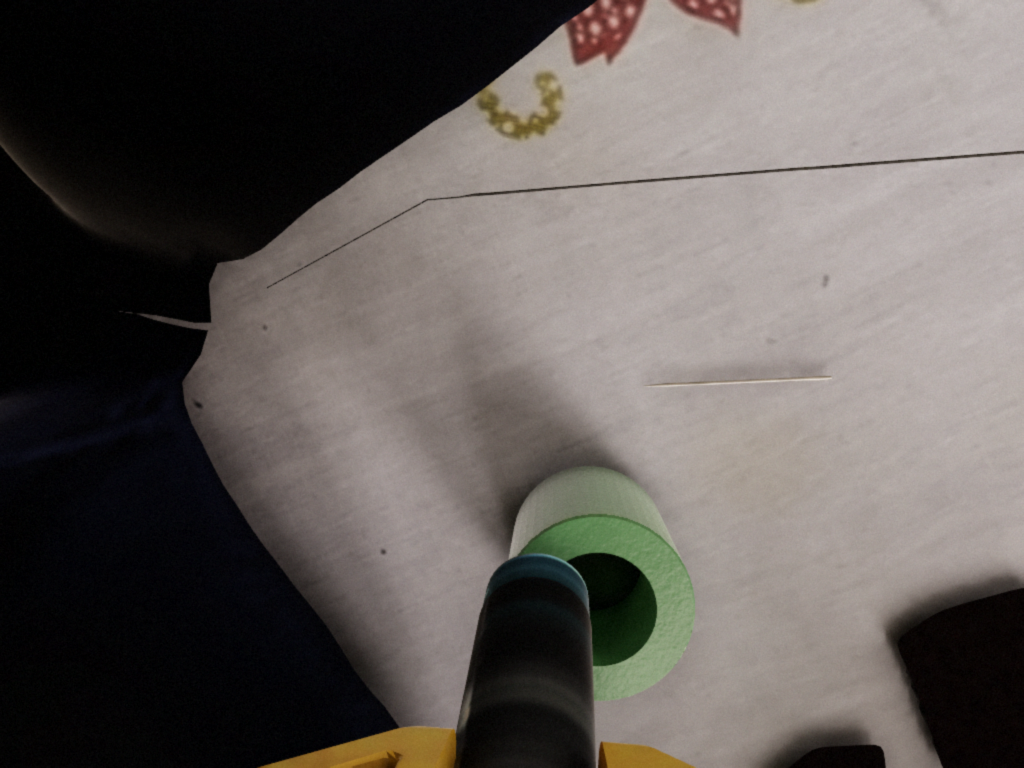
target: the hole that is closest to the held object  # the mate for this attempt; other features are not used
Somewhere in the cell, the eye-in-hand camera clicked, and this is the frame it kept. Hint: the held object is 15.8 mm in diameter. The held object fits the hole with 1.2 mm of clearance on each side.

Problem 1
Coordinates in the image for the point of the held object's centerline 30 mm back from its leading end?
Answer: (524, 749)

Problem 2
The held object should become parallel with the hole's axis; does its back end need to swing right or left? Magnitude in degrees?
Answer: right, 2°

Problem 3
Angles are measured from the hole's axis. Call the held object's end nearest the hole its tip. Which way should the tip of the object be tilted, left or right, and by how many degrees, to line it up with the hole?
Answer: Left, 2 degrees

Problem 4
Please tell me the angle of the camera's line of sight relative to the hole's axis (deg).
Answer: 20°

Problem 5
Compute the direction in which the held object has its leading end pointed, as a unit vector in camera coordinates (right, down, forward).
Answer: [0.07, -0.34, 0.94]

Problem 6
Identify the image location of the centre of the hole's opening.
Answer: (598, 609)

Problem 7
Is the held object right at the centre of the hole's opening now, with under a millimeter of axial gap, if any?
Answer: no

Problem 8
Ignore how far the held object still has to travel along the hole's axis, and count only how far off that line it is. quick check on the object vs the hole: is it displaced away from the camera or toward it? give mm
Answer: toward the camera, 5.6 mm

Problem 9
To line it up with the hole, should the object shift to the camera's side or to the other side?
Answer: the other side

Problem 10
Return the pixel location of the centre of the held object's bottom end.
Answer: (537, 597)

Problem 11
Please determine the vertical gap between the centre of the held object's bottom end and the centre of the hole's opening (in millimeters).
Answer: 9.5 mm

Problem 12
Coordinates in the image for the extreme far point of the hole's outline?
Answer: (600, 666)

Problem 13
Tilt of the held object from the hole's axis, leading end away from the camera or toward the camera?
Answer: toward

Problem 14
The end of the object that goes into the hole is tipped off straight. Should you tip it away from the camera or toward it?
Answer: away

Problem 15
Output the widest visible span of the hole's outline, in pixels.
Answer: 118 px

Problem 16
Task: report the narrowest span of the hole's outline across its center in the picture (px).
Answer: 113 px

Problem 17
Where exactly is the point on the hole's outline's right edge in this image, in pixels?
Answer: (657, 608)

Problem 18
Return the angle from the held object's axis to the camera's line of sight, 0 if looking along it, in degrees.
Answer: 34°

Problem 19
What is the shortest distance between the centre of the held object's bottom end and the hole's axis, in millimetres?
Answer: 10.6 mm
